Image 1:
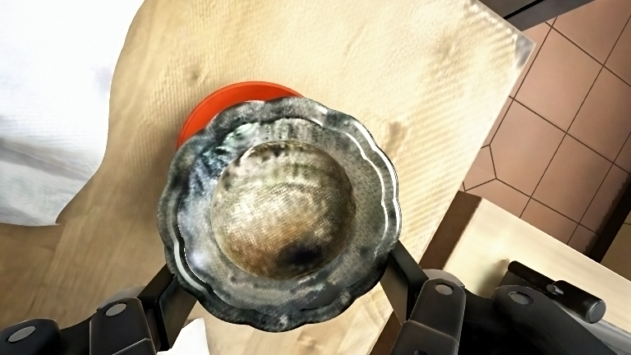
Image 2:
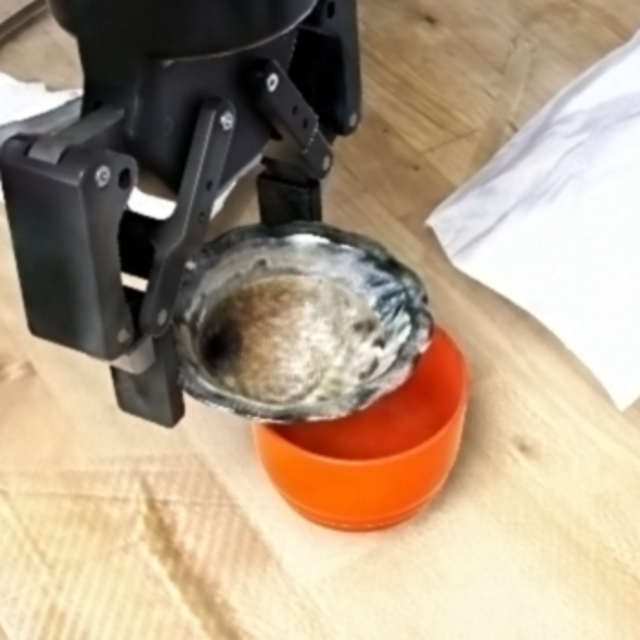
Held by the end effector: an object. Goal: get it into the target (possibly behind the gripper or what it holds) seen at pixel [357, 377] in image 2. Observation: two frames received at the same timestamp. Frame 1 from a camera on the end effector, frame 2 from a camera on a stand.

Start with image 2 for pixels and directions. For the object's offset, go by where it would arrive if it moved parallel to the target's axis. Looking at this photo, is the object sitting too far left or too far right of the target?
It's sitting too far left.
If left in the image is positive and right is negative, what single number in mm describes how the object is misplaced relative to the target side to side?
+21 mm
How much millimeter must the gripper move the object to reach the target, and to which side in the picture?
21 mm to the right
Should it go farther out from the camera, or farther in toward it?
Farther in toward the camera, 1 mm.
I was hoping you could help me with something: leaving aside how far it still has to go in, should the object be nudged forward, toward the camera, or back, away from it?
forward
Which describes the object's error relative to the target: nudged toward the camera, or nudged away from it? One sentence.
It's nudged away from the camera.
